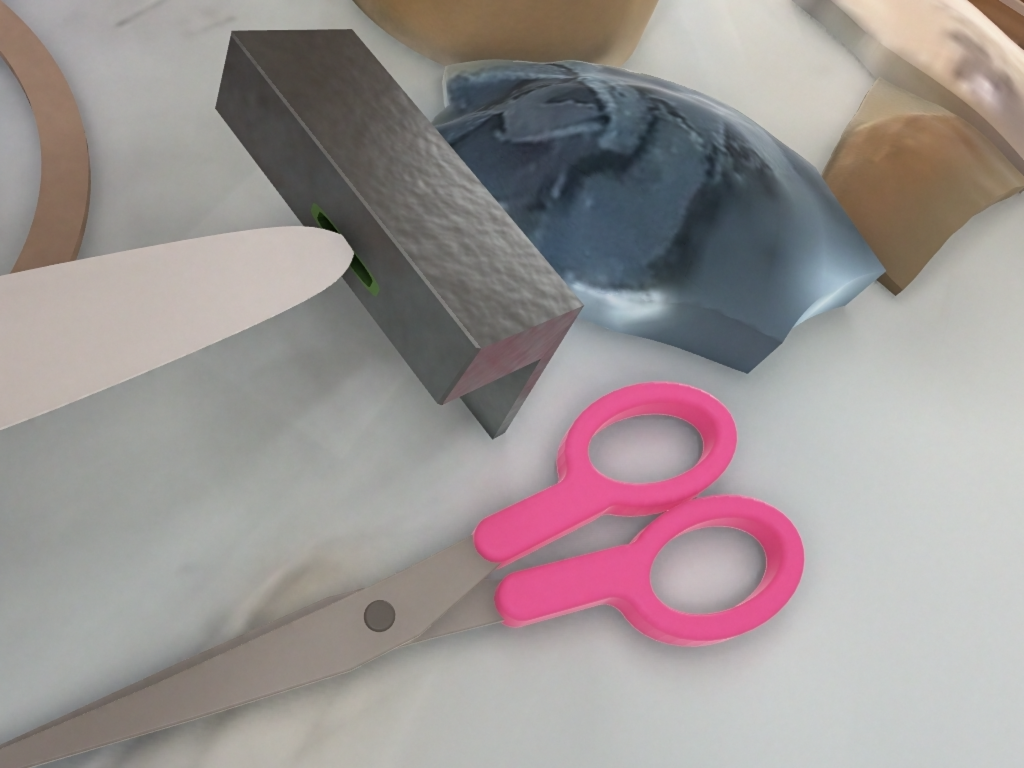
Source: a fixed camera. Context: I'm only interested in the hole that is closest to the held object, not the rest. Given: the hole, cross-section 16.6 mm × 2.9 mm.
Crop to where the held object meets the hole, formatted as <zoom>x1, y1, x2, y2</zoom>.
<zoom>0, 0, 540, 540</zoom>
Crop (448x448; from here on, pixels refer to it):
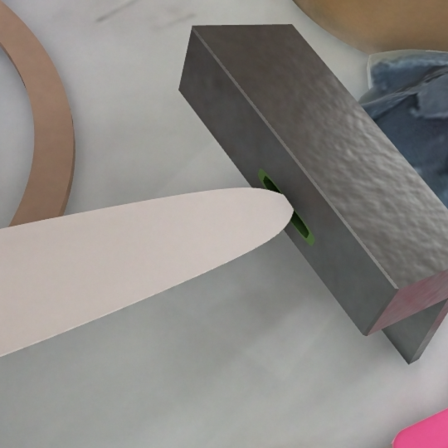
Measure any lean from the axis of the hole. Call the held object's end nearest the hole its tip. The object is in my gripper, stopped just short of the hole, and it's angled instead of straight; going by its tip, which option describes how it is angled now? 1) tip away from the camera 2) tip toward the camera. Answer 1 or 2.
1
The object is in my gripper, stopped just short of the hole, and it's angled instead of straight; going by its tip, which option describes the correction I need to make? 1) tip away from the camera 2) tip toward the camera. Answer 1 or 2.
2
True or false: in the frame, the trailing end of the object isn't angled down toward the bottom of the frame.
False
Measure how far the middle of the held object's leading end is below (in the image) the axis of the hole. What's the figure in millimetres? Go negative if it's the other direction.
-0.6
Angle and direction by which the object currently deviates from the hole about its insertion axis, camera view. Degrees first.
8° clockwise
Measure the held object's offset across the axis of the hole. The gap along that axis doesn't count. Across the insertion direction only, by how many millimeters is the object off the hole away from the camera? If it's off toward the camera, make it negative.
-3.8 mm
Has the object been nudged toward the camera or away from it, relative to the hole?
Toward it
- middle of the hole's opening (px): [285, 206]
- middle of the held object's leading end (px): [287, 203]
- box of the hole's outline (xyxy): [263, 175, 309, 238]
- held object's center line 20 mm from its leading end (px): [201, 229]
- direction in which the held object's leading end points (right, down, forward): [0.63, -0.36, 0.69]
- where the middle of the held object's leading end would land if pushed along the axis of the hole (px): [295, 201]
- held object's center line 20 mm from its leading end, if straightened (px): [198, 225]
